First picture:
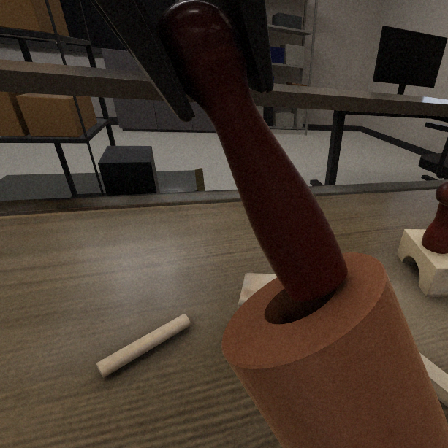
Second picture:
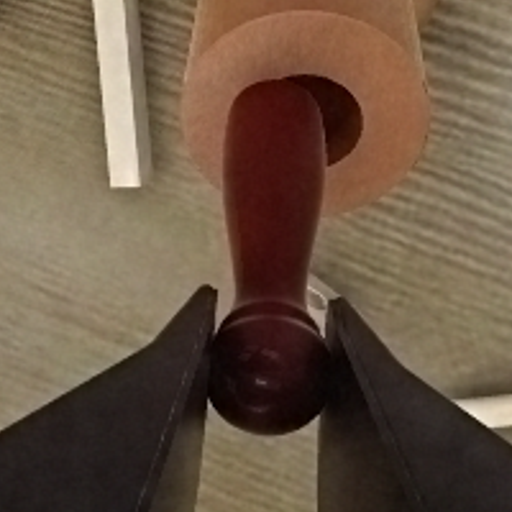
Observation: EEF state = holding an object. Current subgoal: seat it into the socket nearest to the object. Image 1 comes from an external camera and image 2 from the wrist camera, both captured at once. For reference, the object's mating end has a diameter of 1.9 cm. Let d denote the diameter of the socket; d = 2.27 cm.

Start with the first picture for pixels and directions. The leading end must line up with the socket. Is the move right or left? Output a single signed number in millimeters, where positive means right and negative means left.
-6
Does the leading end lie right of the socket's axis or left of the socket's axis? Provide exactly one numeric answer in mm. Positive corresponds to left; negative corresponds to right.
-6
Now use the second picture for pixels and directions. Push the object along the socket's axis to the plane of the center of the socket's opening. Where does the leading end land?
(275, 112)
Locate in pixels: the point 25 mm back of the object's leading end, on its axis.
(271, 199)
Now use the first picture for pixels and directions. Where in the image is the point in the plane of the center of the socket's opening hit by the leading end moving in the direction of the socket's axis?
(321, 287)
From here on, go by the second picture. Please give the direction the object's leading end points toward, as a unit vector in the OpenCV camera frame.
[0.03, -0.64, 0.77]
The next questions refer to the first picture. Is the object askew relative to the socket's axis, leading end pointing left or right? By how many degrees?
0°
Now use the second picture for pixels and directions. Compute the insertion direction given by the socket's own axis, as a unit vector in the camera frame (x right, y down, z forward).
[0.03, -0.64, 0.77]
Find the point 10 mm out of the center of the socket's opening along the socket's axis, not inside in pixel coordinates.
(304, 155)
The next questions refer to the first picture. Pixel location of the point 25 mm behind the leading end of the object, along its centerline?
(279, 202)
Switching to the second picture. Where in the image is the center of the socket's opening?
(304, 124)
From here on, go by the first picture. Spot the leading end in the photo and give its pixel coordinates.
(319, 283)
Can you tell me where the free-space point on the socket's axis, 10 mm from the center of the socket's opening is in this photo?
(285, 266)
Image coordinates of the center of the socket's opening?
(300, 296)
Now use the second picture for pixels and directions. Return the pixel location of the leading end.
(274, 116)
